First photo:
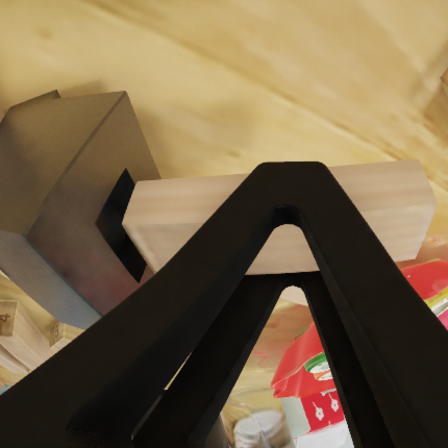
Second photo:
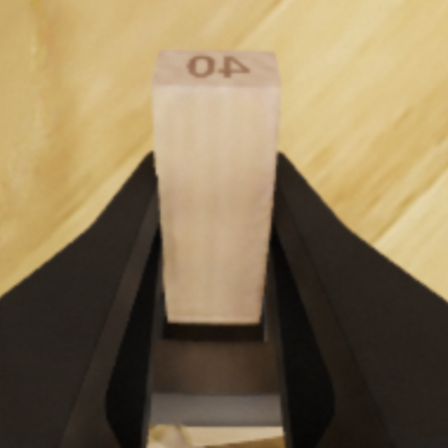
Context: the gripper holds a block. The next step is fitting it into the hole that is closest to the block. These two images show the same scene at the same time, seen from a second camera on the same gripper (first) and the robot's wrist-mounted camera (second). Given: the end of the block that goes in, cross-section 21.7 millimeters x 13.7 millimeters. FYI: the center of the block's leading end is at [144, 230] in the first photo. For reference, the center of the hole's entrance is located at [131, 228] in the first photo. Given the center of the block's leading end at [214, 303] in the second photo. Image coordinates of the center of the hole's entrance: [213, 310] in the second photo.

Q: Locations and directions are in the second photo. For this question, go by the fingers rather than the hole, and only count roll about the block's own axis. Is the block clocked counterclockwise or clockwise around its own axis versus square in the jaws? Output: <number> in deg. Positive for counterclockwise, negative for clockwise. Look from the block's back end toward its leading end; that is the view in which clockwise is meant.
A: -1
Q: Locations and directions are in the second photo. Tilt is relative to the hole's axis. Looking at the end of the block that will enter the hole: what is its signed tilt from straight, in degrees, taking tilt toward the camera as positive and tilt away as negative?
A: 7°
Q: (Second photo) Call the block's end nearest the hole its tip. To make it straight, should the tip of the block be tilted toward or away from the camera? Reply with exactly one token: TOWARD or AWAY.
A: AWAY
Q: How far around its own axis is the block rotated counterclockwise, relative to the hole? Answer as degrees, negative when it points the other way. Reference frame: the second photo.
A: 0
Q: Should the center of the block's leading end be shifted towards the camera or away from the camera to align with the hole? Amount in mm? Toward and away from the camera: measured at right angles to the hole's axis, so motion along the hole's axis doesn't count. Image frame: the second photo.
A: Towards, 0.1 mm
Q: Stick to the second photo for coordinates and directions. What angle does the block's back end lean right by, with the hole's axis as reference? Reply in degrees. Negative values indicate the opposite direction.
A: 0
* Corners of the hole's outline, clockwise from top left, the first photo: [126, 166], [159, 231], [139, 285], [93, 223]
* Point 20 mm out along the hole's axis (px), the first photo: [205, 234]
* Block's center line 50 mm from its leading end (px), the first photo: [352, 218]
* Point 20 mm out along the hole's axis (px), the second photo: [213, 267]
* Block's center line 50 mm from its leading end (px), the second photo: [215, 142]
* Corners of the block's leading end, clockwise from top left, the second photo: [171, 281], [257, 282], [259, 324], [167, 323]
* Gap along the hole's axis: 3.8 mm
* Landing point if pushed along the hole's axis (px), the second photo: [214, 310]
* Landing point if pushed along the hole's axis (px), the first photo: [131, 228]
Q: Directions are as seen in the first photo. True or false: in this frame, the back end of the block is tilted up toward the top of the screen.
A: True
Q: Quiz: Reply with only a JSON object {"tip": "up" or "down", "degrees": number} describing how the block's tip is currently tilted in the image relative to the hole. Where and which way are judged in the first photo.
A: {"tip": "down", "degrees": 5}
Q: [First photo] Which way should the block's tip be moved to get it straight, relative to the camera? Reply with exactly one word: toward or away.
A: away
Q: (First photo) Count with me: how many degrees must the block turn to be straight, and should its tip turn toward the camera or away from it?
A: 4 degrees, away from the camera.
